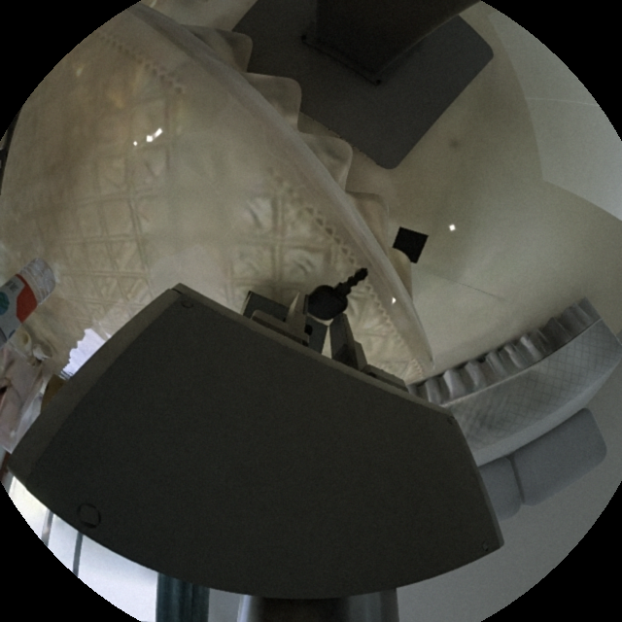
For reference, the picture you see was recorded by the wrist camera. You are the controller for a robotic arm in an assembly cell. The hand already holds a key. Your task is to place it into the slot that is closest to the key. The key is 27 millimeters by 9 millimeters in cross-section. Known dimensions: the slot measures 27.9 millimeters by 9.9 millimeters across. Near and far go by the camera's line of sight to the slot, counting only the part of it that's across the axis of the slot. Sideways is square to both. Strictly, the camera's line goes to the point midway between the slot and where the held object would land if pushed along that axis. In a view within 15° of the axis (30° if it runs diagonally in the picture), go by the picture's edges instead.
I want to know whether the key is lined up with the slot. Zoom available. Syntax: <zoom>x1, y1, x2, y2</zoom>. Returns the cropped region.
<zoom>250, 230, 380, 360</zoom>
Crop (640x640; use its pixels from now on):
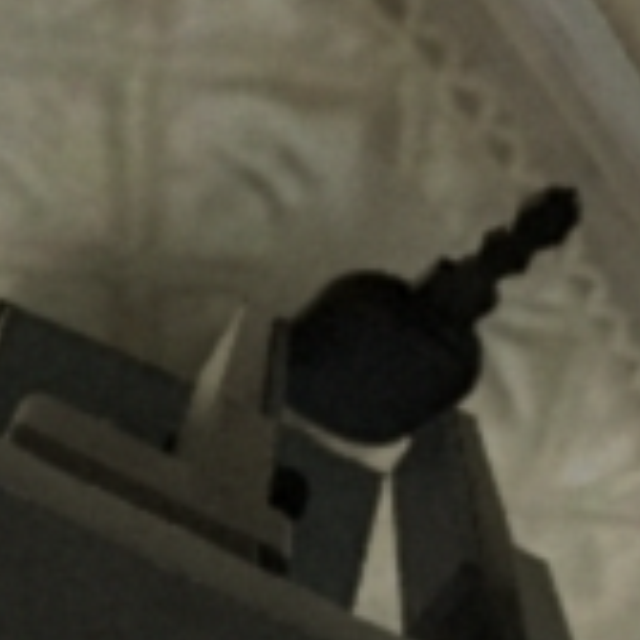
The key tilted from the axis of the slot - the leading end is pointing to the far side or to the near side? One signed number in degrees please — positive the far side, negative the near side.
-4
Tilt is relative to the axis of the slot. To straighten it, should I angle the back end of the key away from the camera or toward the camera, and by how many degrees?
Toward the camera, 4 degrees
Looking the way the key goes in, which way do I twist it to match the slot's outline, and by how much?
Counterclockwise, 7°
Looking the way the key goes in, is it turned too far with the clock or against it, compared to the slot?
With it
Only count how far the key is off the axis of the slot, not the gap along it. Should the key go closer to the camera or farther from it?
Closer
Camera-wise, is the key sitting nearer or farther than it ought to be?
farther
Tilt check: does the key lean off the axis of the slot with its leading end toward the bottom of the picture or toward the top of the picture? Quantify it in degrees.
down, 4°
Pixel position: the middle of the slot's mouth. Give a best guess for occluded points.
(237, 473)
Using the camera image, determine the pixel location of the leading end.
(313, 408)
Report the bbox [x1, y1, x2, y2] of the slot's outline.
[162, 425, 308, 521]
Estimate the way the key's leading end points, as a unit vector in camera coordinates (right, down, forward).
[-0.45, 0.37, 0.81]
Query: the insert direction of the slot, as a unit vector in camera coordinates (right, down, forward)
[-0.44, 0.28, 0.85]
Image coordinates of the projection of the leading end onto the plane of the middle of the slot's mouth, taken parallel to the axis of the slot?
(262, 440)
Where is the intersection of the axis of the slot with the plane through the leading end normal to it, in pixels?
(286, 444)
